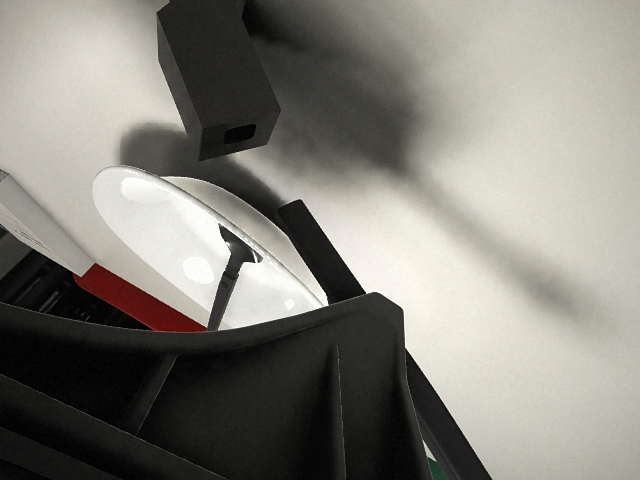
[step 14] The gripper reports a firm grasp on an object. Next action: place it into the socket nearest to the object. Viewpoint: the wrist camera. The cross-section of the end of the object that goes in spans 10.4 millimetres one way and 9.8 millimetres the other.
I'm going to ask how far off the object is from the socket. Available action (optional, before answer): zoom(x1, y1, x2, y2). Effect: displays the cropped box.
zoom(170, 10, 450, 290)
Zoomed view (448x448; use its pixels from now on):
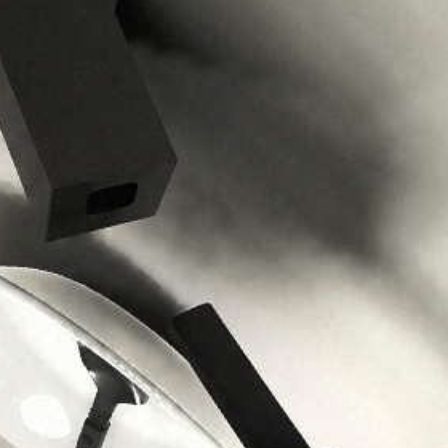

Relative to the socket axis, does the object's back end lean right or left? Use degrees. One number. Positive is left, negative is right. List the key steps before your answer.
Leading end at (187, 314)
30 mm back along its center line: (266, 433)
If it were straight, that would be at (242, 445)
The difference has a component of 26.5 px right
At about 4.89 px/mm, that's 26.5 / 4.89 = 5.4 mm
Its back end leans asin(5.4 / 30) = 10° that way, so its leading end points left
Answer: -10

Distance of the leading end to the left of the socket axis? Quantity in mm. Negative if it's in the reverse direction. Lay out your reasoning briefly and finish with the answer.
Leading end at (187, 314), socket at (111, 198)
Gap along the axis ≈ 31.2 mm
Pushed straight in, it lands at (133, 185)
Its miss has a component of 25.3 px right
Scale that way ≈ 4.58 px/mm
Offset = 25.3 / 4.58 = 5.5 mm
Answer: -5.5

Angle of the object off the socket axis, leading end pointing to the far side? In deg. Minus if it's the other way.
2

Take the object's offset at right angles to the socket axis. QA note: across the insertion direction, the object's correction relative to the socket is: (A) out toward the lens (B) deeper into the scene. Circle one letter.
B

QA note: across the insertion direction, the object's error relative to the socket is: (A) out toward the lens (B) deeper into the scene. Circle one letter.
A

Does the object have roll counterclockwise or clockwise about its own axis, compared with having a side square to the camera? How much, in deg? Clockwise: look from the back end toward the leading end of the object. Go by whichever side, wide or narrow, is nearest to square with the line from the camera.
19° clockwise
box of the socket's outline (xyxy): [85, 182, 137, 214]
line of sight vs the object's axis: 75°
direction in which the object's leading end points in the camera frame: [-0.55, -0.82, 0.17]
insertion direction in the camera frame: [-0.39, -0.91, 0.15]
